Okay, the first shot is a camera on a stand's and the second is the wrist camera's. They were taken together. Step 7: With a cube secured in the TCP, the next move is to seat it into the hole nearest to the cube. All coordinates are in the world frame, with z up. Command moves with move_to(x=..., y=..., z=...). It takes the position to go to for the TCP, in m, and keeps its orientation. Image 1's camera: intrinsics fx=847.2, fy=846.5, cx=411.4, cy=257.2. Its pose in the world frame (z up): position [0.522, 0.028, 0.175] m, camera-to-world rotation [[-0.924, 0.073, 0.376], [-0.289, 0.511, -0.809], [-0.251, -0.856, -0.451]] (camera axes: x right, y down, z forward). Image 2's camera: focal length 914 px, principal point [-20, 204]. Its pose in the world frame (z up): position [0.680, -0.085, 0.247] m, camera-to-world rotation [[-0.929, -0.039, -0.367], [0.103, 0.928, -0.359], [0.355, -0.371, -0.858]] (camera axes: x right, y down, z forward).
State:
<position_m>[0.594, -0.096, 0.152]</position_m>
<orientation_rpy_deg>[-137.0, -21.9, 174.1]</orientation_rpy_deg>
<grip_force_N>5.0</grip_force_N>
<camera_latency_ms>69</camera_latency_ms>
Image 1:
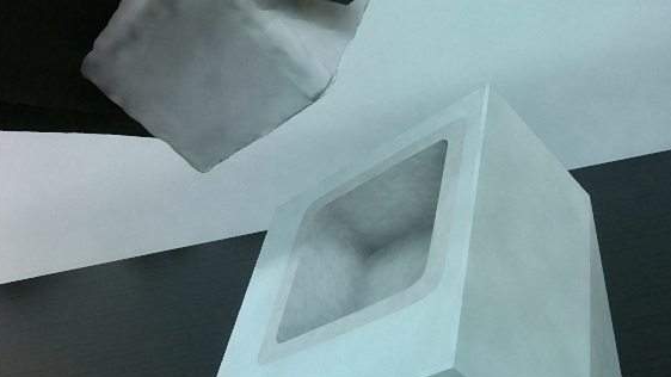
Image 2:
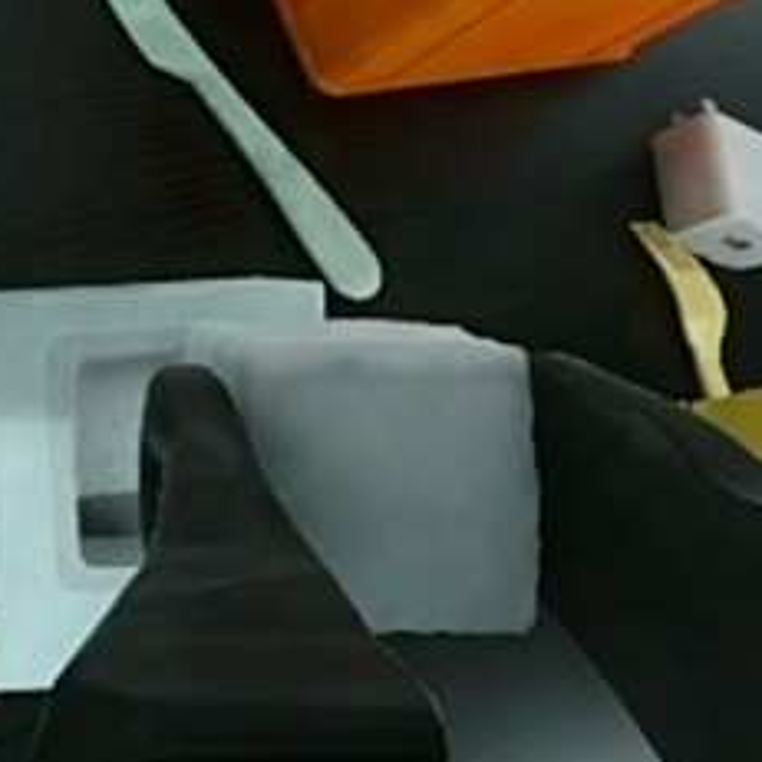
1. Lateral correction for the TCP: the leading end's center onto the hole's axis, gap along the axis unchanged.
move_to(x=0.603, y=-0.089, z=0.146)

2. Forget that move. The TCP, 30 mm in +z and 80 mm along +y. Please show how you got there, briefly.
Now at [0.594, -0.096, 0.152]
Move by [0.000, 0.080, 0.030]
x: 0.594 + 0.000 = 0.594
y: -0.096 + 0.080 = -0.016
z: 0.152 + 0.030 = 0.182
Answer: move_to(x=0.594, y=-0.016, z=0.182)
